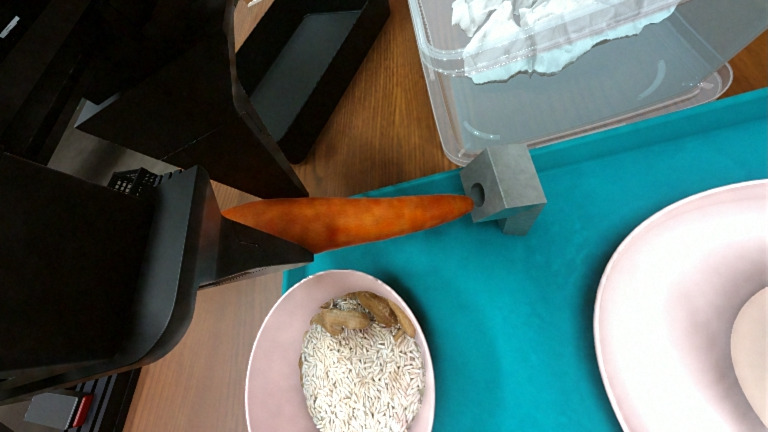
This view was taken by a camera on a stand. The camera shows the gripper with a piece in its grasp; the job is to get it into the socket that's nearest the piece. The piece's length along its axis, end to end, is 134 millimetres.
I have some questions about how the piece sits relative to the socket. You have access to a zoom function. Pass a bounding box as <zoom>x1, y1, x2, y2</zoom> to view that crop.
<zoom>420, 150, 540, 270</zoom>
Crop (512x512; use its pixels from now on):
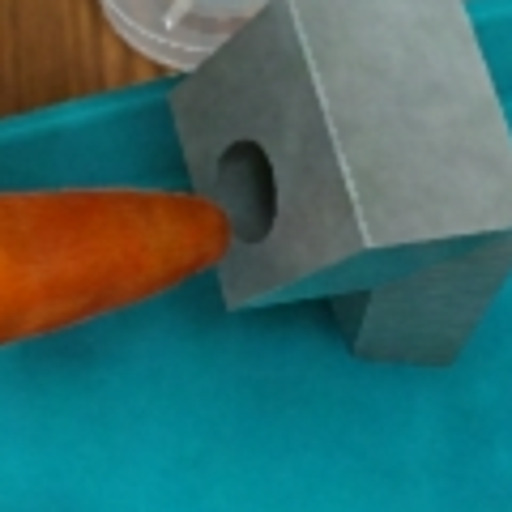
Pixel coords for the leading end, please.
(226, 229)
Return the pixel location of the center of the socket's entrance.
(246, 192)
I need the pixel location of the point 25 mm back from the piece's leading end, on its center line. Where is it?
(53, 252)
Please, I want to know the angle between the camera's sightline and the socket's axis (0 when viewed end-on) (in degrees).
55.1°
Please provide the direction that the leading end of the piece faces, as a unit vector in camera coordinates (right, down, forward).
[0.96, -0.13, 0.23]
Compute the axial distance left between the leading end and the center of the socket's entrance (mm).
2 mm
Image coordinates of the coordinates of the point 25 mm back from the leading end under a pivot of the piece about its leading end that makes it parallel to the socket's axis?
(53, 253)
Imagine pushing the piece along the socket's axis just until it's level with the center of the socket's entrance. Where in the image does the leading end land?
(237, 228)
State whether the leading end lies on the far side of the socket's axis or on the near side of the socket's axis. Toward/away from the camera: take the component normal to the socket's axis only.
Far side
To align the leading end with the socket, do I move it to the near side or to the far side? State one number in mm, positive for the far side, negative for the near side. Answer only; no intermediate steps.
-3
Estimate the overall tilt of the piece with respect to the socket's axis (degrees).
0.4°
